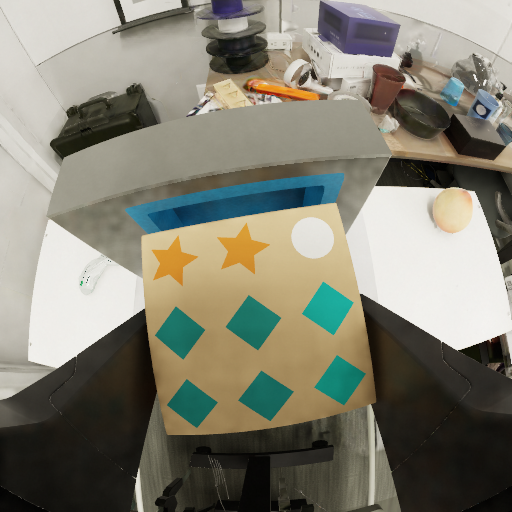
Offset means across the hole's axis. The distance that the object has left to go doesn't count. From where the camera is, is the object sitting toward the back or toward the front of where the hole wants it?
front
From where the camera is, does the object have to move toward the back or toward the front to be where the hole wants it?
back
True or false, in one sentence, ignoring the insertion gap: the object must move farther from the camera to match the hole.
True, it must move farther from the camera.
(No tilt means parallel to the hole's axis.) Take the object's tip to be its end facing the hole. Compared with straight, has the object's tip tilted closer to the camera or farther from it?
Closer to the camera.
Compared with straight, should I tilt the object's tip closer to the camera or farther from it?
Farther from the camera.
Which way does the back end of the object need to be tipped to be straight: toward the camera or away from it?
The back end needs to be tipped toward the camera.
